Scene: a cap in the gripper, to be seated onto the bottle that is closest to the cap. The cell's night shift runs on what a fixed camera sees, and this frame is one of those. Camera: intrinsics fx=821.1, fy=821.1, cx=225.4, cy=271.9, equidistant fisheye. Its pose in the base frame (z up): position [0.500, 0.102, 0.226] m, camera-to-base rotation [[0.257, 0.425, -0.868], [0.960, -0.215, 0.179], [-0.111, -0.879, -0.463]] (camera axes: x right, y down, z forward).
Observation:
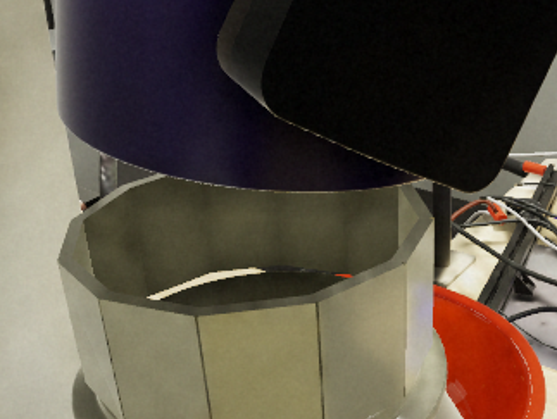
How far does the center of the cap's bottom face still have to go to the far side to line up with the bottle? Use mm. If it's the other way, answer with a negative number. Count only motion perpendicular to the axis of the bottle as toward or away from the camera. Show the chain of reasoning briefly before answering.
Leading end at [277, 99], bottle at [243, 217]
Gap along the axis ≈ 10.6 mm
Pushed straight on, it lands at [287, 201]
Its miss has a component of 12.2 px to the far side
Scale that way ≈ 4.05 px/mm
Offset = 12.2 / 4.05 = 3.0 mm
Answer: -3.0
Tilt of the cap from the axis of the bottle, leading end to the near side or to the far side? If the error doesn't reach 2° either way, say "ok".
Far side
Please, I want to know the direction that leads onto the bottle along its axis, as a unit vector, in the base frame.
[0.00, 0.00, -1.00]
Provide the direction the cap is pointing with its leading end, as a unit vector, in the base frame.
[-0.11, -0.11, -0.99]
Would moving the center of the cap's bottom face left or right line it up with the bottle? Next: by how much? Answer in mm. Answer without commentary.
4.5 mm left
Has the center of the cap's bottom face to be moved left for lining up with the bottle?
Yes
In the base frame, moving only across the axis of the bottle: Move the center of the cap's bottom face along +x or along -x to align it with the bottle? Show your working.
Move right ≈ -4.5 mm, along [0.26, 0.96, 0.00]
Move to the far side ≈ -3.0 mm, along [-0.96, 0.26, 0.00]
x: -4.5 × 0.26 + -3.0 × -0.96 = 1.7 mm
Answer: +x
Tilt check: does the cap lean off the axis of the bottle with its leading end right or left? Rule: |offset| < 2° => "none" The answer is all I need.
Left
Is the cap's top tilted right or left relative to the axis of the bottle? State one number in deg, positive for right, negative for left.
+8
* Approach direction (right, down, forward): [0.11, 0.88, 0.46]
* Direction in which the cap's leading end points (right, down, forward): [-0.02, 0.85, 0.53]
